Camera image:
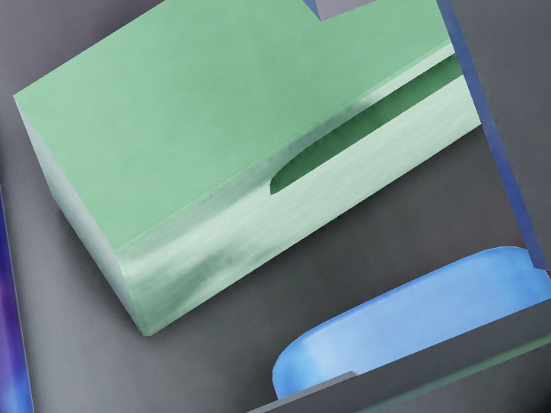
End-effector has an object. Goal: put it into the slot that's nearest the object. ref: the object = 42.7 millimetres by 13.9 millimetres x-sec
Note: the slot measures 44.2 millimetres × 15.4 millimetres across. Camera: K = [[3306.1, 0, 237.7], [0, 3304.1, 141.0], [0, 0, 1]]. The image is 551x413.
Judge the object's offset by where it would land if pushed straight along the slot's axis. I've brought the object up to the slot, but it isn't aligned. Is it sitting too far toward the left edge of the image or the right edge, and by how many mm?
The left edge, 16.0 mm

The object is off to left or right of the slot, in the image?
Left

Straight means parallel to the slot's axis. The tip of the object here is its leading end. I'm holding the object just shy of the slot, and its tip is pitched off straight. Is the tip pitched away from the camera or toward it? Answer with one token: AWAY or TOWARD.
AWAY

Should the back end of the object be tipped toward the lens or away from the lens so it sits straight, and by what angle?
Away from the lens, 26°

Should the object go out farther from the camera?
Yes

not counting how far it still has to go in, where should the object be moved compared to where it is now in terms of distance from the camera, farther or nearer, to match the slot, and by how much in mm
farther, 11.8 mm

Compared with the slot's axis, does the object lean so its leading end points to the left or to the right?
right

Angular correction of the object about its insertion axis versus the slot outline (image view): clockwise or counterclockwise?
counterclockwise

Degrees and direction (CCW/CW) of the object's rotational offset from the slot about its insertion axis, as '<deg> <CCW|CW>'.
2 CW
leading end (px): [398, 307]
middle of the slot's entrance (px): [392, 105]
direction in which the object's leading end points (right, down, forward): [-0.36, -0.67, 0.64]
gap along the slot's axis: 27.9 mm
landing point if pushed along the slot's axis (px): [293, 151]
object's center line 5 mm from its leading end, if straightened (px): [417, 335]
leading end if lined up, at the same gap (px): [497, 257]
